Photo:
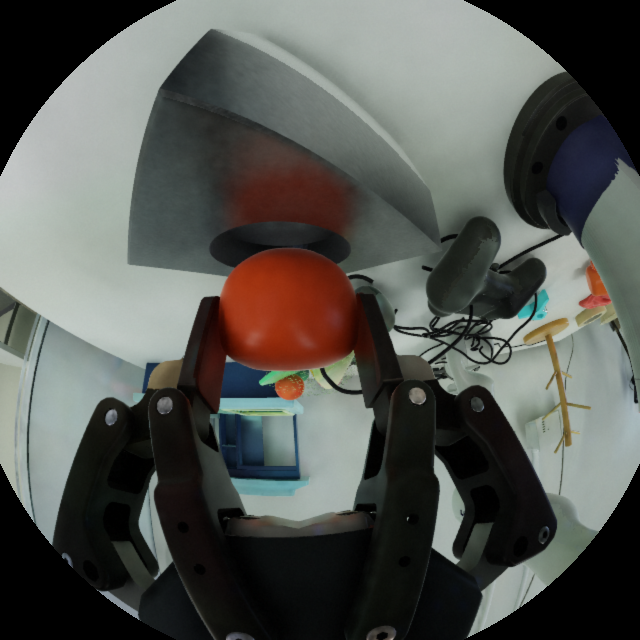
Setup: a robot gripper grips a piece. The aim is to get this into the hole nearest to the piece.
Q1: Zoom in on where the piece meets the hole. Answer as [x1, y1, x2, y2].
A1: [110, 190, 410, 490]
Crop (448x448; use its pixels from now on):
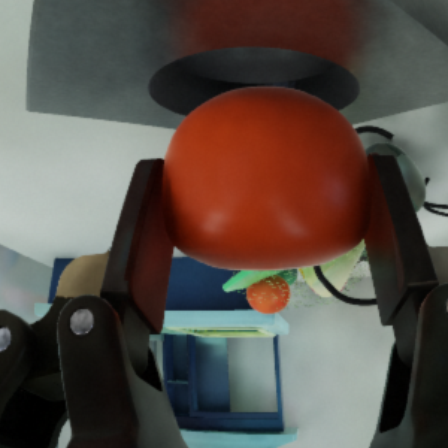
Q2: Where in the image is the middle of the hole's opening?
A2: (254, 95)
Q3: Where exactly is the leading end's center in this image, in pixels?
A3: (264, 104)
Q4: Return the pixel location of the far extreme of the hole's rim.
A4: (254, 124)
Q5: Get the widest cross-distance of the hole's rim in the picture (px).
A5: 210 px
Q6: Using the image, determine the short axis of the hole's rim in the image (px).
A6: 77 px
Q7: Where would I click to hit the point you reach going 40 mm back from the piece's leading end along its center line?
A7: (267, 249)
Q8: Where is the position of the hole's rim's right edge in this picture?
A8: (356, 98)
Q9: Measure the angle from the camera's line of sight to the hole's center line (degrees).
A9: 70 degrees
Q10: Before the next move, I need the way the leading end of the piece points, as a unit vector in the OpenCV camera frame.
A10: [-0.03, -1.00, 0.07]
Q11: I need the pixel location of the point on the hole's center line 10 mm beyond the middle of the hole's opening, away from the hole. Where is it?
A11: (253, 131)
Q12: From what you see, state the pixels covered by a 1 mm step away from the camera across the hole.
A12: 1.3
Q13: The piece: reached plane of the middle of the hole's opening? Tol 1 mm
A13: yes
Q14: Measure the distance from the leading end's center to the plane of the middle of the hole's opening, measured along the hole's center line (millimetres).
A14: 0.7 mm
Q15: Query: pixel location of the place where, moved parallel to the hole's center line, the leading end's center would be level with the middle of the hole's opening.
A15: (264, 102)
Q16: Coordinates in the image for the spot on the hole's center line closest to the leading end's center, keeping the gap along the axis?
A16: (254, 98)
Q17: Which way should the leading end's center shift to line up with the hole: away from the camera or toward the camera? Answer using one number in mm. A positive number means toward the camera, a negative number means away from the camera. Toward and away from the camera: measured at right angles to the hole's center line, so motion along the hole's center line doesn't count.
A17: 5.7
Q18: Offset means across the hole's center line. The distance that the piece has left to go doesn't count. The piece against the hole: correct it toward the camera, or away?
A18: toward the camera
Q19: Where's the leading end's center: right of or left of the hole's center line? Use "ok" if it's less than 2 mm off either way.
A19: right
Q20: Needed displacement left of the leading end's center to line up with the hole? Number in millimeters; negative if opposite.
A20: 2.9
